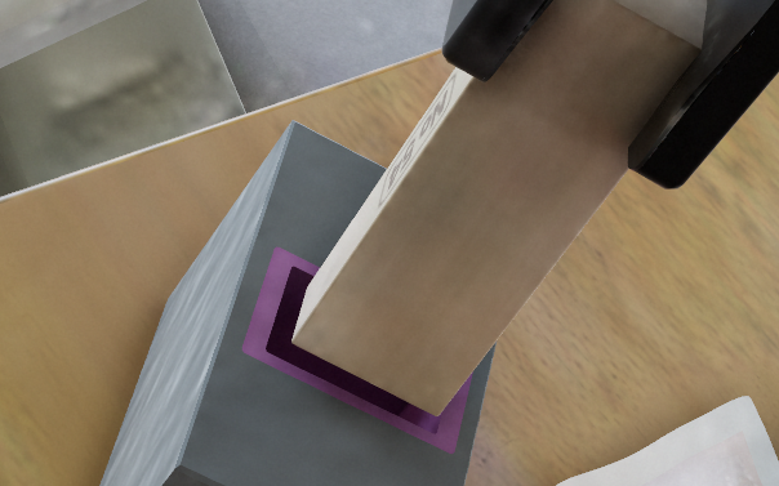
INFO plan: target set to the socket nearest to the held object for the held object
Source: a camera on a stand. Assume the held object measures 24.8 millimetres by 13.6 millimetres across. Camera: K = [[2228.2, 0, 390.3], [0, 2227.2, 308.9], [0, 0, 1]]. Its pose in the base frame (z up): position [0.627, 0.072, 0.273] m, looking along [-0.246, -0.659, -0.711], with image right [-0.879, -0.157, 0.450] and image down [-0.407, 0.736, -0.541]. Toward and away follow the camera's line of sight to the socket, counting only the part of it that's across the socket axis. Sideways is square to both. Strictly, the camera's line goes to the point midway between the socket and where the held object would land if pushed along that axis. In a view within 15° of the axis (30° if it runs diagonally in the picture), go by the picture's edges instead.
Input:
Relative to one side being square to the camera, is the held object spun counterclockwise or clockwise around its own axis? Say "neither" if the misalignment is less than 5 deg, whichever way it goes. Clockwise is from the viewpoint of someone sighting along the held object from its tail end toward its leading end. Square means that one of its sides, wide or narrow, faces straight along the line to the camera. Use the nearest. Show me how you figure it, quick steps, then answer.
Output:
Across its leading end, its midline runs from (298, 315) to (443, 389)
Square to the camera, that would run from (304, 304) to (438, 401)
So it's rolled about 14° counterclockwise
Final answer: Counterclockwise

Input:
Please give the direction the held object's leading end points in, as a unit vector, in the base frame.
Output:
[0.00, 0.15, -0.99]

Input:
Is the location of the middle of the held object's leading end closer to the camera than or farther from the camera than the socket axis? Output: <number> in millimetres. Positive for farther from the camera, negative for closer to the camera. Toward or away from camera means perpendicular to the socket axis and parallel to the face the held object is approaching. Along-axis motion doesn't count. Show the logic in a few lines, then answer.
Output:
Leading end at (371, 352), socket at (363, 349)
Gap along the axis ≈ 2.5 mm
Pushed straight in, it lands at (364, 361)
Its miss has a component of 8.8 px closer to the camera
Scale that way ≈ 4.83 px/mm
Offset = 8.8 / 4.83 = 1.8 mm
Final answer: -1.8

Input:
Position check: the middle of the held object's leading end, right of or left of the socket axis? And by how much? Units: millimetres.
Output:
Right, 1.2 mm

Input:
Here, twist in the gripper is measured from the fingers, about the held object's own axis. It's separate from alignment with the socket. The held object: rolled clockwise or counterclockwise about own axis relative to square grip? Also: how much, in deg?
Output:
Clockwise, 1 deg

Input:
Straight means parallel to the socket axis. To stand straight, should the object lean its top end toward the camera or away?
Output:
toward

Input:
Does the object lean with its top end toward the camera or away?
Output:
away

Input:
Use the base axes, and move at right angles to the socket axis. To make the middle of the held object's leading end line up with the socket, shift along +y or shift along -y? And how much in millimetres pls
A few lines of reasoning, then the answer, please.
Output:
Move right ≈ -1.2 mm, along [-0.93, 0.36, 0.00]
Move farther from the camera ≈ 1.8 mm, along [-0.36, -0.93, 0.00]
y: -1.2 × 0.36 + 1.8 × -0.93 = -2.1 mm
Final answer: -y, 2.1 mm

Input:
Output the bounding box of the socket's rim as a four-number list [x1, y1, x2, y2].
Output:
[264, 265, 457, 435]

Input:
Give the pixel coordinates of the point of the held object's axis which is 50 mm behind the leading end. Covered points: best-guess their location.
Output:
(540, 117)

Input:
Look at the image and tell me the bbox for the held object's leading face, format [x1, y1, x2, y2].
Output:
[289, 287, 449, 418]

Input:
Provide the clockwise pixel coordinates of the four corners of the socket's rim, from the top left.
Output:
(292, 265), (457, 347), (436, 435), (264, 350)

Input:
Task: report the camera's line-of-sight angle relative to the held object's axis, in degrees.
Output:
52 deg

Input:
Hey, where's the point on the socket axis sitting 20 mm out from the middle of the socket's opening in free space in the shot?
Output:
(424, 276)

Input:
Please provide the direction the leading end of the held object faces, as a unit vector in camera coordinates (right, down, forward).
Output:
[-0.47, 0.65, 0.60]

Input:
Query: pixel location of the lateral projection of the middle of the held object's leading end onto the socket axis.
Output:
(371, 340)

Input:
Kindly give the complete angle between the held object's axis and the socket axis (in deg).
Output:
9 deg
